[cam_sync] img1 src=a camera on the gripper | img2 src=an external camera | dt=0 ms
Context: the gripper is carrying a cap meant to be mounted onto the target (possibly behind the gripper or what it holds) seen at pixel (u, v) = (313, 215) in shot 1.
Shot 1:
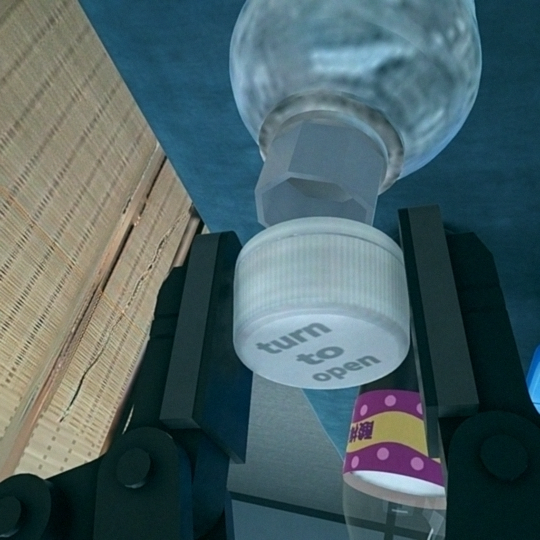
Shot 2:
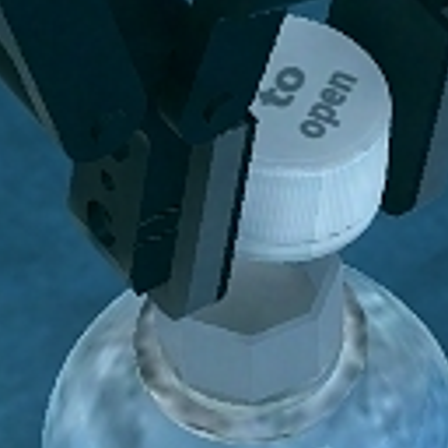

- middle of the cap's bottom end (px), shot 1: (320,272)
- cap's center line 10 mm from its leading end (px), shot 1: (320,319)
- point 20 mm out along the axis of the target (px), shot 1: (291,298)
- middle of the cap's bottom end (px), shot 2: (266,177)
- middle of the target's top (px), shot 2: (247,264)
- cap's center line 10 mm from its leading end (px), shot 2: (275,124)
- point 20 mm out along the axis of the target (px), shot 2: (242,177)
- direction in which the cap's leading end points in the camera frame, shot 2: [-0.17, 0.68, 0.71]
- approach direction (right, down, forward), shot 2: [-0.03, 0.58, 0.81]
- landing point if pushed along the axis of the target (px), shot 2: (268,240)
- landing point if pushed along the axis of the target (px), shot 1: (334,211)
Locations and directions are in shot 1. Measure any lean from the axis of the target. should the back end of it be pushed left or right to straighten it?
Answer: left
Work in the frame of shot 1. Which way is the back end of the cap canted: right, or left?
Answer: It's canted right.
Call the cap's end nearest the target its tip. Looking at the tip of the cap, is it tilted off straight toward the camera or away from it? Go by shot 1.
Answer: Away
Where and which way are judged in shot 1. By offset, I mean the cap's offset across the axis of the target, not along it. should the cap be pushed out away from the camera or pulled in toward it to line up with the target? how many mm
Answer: pushed out away from the camera, 2.7 mm
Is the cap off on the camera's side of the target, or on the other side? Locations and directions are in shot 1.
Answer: the camera's side
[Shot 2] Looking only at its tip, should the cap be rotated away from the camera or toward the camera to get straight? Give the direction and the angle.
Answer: Away from the camera, 8°
